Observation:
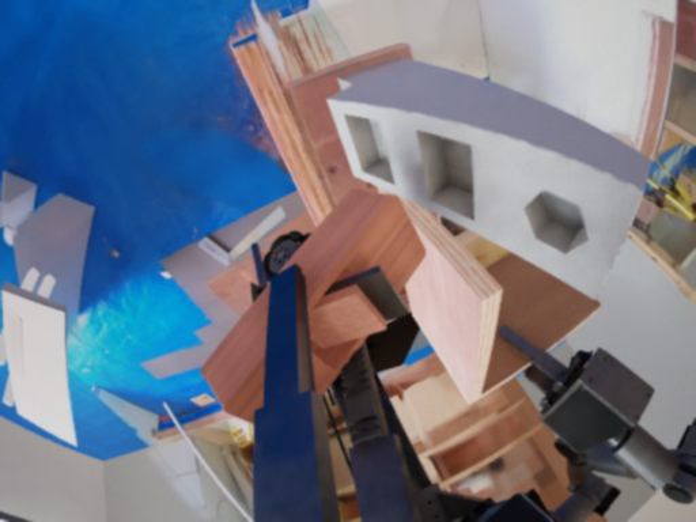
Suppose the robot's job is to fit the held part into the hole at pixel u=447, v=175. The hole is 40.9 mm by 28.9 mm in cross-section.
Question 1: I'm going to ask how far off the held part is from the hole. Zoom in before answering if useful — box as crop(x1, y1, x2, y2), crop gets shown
crop(130, 10, 560, 440)
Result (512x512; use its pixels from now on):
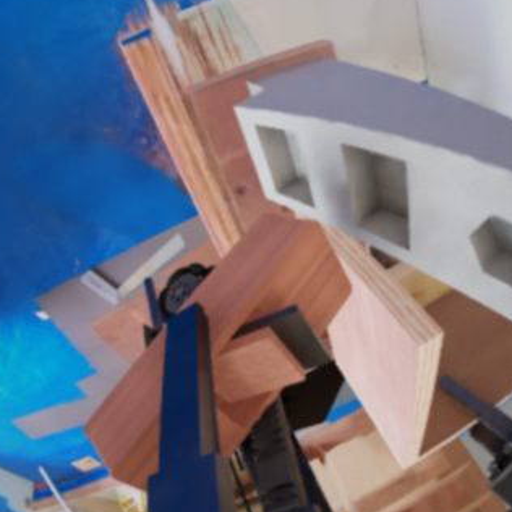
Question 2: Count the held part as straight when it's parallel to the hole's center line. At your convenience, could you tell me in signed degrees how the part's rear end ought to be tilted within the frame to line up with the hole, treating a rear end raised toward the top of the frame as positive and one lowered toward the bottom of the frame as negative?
+11°
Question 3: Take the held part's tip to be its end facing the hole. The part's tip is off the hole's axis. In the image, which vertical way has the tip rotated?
Up
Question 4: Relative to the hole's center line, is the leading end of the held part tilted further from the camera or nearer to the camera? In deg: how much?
1° further
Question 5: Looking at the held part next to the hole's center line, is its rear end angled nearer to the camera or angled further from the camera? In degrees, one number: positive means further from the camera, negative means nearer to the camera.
-1
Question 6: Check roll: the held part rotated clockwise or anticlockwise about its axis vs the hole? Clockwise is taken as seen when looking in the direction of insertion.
anticlockwise
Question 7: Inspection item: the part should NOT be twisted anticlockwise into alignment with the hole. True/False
True
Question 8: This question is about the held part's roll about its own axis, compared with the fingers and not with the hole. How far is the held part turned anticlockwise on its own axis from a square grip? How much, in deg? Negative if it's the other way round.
-2
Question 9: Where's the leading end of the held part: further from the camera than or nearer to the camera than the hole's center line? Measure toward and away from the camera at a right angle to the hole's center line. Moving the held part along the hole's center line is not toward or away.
further
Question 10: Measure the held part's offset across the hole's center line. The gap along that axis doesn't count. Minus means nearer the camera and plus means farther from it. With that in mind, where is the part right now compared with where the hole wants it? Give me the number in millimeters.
+22.5 mm
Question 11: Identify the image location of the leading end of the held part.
(309,250)
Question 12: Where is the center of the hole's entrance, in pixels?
(377,197)
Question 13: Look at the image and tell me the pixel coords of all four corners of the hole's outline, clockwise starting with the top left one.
(340,142), (405,161), (409,251), (355,225)
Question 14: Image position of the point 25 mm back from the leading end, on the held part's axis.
(273,297)
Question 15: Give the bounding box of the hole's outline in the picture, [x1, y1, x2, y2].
[340, 142, 409, 251]
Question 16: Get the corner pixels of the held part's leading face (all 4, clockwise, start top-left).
(263,210), (316,217), (353,289), (304,275)
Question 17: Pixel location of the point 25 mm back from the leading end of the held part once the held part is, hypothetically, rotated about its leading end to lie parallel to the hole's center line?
(264,288)
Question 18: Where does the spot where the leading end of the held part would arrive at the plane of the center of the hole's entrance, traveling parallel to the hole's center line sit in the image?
(351,216)
